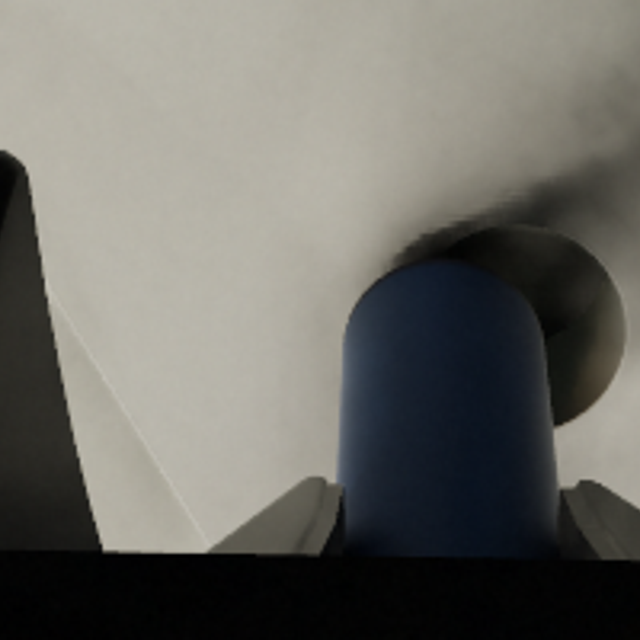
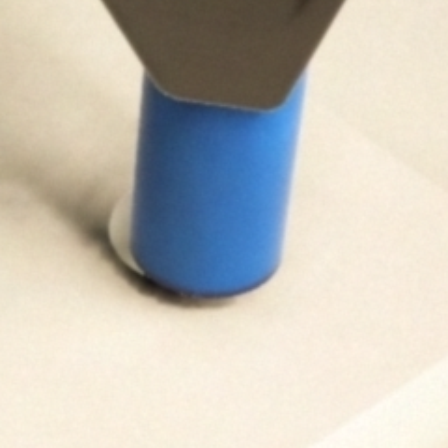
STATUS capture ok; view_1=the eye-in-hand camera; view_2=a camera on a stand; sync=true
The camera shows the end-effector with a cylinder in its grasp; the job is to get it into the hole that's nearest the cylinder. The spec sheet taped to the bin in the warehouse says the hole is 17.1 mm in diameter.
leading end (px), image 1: (443,347)
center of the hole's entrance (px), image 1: (517,330)
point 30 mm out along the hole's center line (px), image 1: (541,555)
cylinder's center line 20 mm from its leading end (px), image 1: (447,510)
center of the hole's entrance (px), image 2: (191,228)
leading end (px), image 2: (205,248)
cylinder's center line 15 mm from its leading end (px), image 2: (217,137)
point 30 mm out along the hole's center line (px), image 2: (195,0)
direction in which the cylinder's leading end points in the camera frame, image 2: [-0.02, 0.75, 0.66]
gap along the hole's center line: 2.4 mm
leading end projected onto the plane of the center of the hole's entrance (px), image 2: (204,265)
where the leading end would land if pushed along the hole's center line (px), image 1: (442,332)
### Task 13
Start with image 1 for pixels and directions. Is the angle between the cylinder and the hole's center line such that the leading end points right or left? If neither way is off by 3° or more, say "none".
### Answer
none
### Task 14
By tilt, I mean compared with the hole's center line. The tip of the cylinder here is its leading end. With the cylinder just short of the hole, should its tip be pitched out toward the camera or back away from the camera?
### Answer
Back away from the camera
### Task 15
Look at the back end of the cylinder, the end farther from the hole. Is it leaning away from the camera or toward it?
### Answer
Away
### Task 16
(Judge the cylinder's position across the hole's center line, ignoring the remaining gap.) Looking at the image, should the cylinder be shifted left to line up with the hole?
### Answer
No
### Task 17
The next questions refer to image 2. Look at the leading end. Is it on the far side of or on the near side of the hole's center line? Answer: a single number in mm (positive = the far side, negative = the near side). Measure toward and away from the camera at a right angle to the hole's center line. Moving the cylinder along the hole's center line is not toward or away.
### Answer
-5.8
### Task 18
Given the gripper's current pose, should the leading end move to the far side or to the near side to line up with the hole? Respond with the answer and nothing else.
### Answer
far side
